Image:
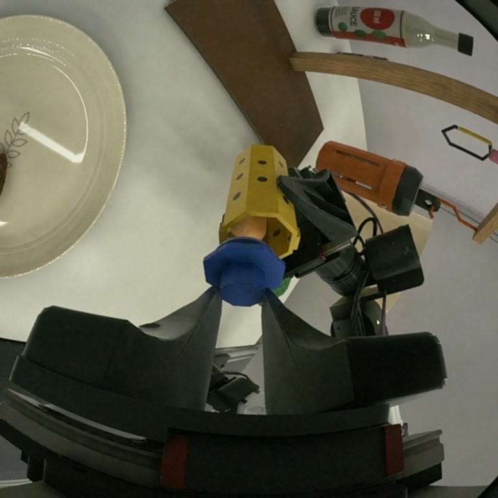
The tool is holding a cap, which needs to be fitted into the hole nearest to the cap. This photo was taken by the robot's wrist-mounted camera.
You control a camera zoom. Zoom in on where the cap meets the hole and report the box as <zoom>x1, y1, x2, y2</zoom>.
<zoom>180, 170, 340, 330</zoom>
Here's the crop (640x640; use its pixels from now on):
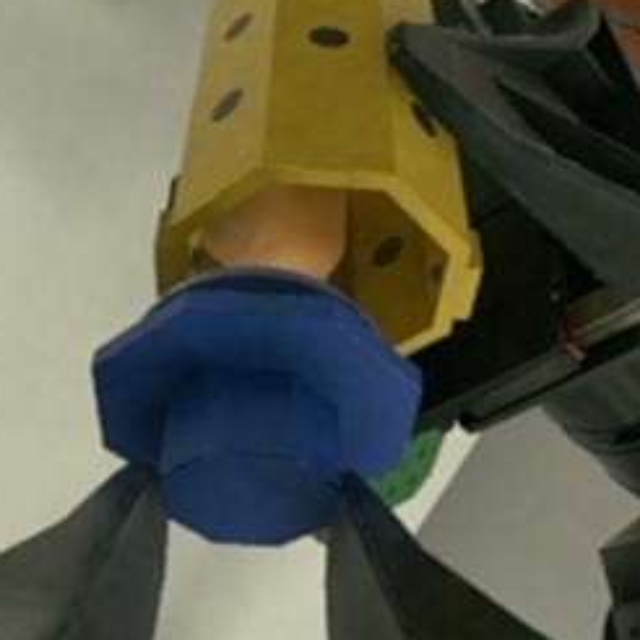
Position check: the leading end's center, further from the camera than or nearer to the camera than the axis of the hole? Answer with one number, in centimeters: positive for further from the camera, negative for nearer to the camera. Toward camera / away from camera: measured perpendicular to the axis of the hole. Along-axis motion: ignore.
0.5
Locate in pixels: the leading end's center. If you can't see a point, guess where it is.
[258, 344]
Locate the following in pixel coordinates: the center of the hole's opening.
[315, 283]
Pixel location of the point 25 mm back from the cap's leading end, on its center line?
[249, 479]
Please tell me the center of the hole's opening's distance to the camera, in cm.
15.4 cm
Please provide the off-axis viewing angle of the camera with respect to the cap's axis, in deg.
49 degrees
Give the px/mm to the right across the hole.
6.4
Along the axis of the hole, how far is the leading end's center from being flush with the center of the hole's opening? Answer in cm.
0.9 cm
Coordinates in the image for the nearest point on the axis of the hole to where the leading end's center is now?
[315, 326]
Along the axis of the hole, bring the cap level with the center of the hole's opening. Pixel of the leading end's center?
[261, 302]
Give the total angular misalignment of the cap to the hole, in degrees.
0 degrees
